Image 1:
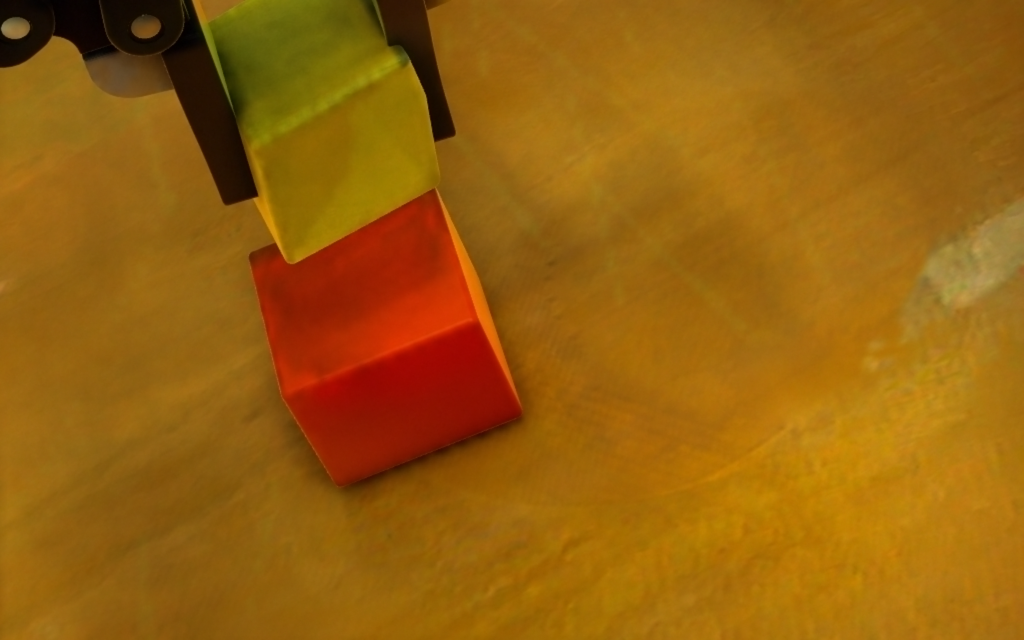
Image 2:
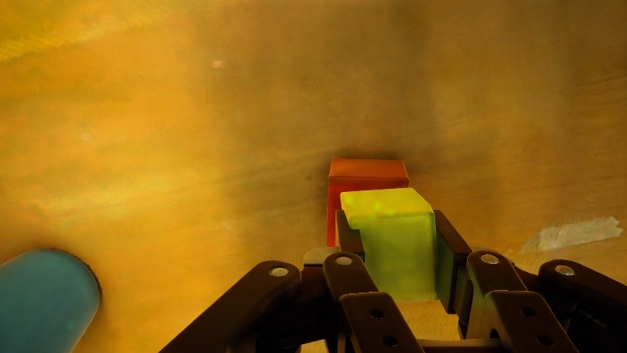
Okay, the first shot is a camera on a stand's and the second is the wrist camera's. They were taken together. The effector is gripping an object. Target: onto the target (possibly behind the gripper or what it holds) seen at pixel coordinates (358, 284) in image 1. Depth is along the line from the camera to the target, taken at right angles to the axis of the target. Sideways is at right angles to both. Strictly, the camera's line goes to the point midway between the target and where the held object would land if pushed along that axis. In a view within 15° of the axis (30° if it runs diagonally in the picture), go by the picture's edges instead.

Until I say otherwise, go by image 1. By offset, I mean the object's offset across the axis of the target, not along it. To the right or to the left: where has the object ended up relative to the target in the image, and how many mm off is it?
To the right, 5 mm
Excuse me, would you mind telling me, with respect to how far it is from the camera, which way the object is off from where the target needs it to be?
Too far from the camera
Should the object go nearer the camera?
Yes
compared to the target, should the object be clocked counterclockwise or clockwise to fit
clockwise
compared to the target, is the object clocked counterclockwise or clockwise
counterclockwise
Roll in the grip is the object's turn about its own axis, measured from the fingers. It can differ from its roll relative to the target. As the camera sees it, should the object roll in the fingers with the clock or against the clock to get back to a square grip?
with the clock
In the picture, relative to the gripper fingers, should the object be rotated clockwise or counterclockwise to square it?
It should be rotated clockwise.
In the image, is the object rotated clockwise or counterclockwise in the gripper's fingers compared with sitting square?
counterclockwise
